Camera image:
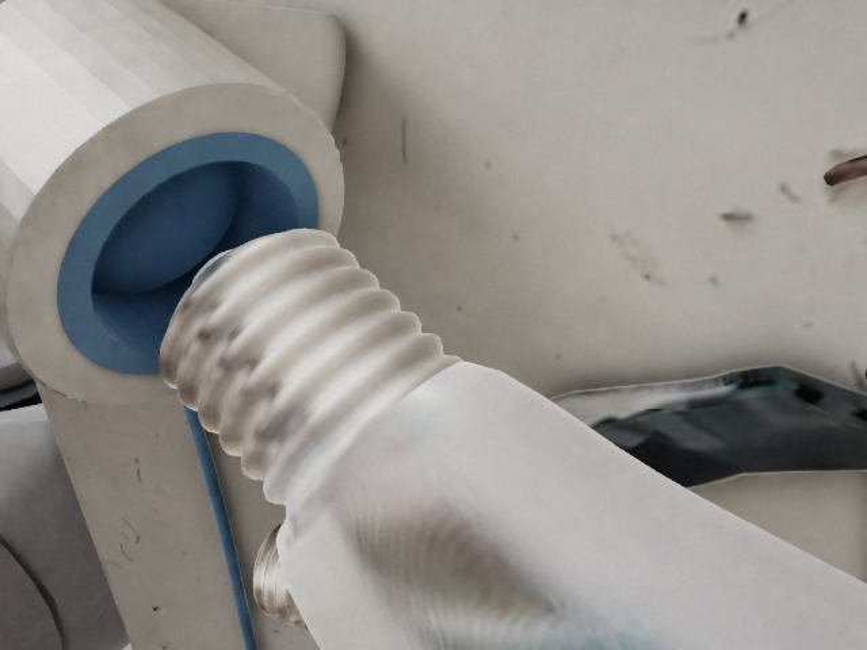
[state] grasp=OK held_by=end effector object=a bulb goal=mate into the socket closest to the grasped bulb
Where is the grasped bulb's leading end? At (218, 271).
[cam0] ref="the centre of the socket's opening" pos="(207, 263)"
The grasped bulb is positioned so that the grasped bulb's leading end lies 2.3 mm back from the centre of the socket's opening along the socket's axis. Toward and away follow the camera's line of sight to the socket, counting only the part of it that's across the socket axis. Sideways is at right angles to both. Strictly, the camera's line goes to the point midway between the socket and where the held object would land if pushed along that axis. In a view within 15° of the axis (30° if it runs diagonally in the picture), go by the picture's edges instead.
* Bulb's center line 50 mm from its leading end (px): (497, 569)
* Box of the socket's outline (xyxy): [91, 161, 297, 353]
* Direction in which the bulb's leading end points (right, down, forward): [-0.70, -0.68, 0.23]
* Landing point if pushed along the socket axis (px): (207, 261)
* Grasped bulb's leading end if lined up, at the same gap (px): (217, 273)
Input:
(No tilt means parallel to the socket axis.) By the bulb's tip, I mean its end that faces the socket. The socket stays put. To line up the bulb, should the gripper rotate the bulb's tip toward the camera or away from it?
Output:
Rotate the tip 9° away from the camera.
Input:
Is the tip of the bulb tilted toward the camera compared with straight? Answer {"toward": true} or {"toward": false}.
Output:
{"toward": true}
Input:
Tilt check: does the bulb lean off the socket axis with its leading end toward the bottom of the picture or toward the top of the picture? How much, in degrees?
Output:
Up, 3°
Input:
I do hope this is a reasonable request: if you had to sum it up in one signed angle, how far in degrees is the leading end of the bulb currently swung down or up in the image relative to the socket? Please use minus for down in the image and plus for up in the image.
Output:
+3°
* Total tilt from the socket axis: 10°
